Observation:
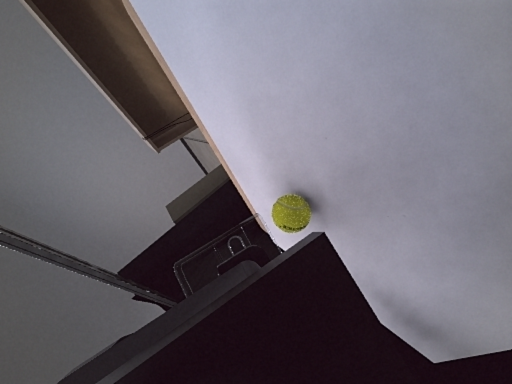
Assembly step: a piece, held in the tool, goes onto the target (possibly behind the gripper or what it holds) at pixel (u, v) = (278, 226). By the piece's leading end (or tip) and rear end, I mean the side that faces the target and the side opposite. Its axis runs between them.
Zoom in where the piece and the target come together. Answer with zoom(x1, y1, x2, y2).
zoom(170, 160, 360, 350)
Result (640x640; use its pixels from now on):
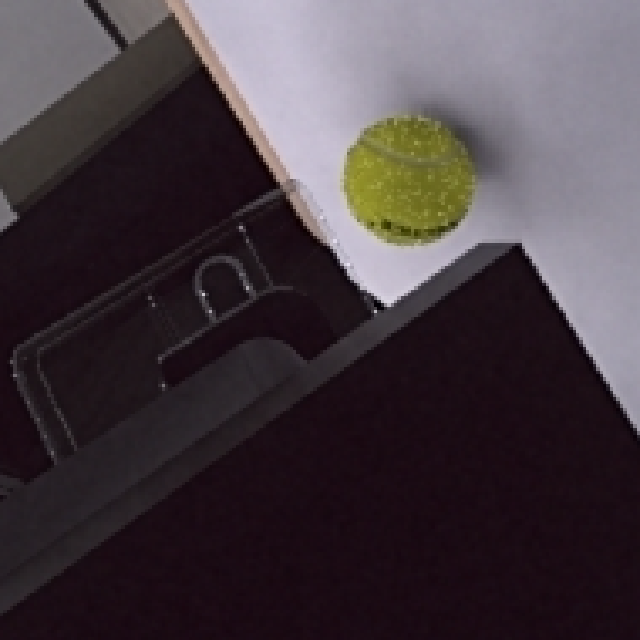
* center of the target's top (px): [366, 224]
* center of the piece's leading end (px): [301, 296]
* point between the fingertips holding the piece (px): [175, 479]
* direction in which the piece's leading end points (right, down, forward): [0.85, -0.46, 0.26]
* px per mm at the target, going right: 2.1
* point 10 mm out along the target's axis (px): [353, 238]
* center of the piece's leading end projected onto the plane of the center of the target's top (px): [367, 222]
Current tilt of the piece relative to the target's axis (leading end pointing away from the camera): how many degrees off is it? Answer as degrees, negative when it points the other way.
0.3
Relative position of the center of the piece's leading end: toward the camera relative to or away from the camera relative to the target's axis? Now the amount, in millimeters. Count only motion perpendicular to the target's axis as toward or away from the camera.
Can't tell exactly from this view: somewhere between 11.0 mm toward and 14.0 mm away. I'd look again from closer, or from another side.
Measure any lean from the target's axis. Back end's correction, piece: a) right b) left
a
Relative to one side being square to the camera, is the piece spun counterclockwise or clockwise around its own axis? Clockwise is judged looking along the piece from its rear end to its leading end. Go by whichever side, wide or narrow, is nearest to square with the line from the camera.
clockwise
